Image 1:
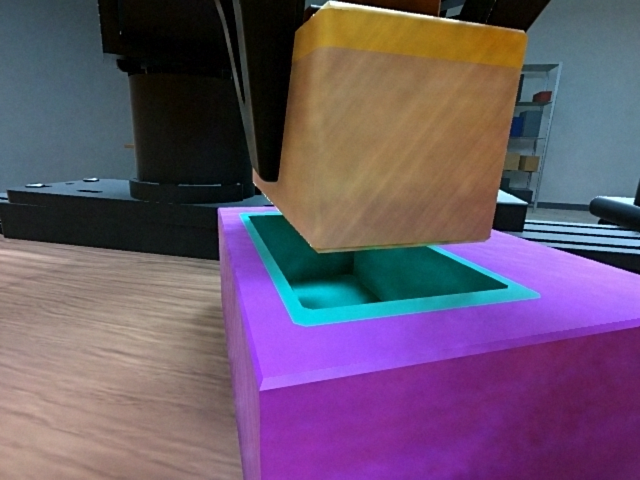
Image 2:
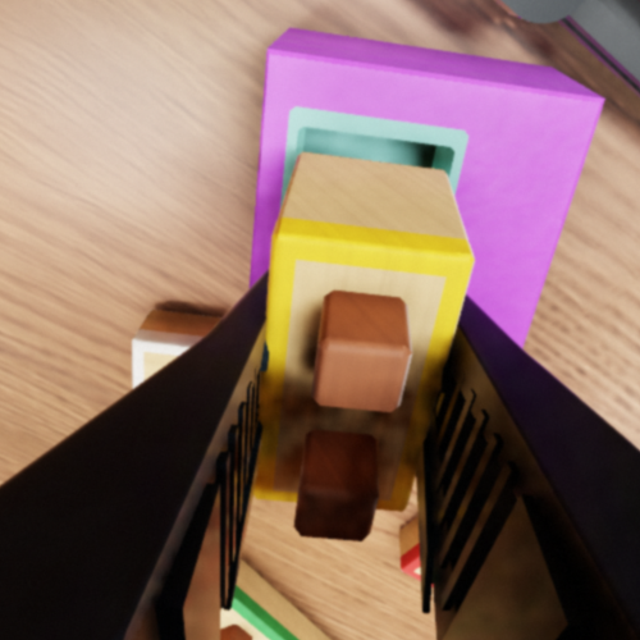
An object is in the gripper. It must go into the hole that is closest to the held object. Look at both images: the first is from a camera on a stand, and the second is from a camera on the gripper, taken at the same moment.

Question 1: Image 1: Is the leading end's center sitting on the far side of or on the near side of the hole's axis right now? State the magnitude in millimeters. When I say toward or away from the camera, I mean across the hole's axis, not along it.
0 mm

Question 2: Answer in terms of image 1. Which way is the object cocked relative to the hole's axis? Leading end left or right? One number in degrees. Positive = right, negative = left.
-1

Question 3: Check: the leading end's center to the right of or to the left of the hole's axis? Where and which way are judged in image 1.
left

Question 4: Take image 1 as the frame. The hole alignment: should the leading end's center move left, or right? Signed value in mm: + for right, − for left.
1

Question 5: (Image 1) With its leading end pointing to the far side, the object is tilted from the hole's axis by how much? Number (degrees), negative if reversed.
2

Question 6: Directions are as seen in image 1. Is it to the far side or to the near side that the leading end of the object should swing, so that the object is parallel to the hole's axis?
near side
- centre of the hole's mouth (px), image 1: (340, 240)
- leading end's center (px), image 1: (339, 206)
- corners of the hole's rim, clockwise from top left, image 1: (247, 215), (355, 212), (513, 287), (304, 310)
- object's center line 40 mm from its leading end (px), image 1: (350, 10)
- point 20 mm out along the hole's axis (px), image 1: (344, 154)
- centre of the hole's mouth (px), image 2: (357, 263)
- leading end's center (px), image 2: (354, 281)
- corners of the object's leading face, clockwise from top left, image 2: (298, 149), (448, 168), (398, 385), (277, 373)
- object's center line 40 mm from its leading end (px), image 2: (347, 439)
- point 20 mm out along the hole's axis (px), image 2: (355, 317)
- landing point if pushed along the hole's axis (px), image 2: (355, 261)
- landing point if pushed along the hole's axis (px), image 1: (337, 240)

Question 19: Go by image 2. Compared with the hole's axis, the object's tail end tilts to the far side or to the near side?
far side

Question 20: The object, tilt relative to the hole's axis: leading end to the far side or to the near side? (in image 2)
near side
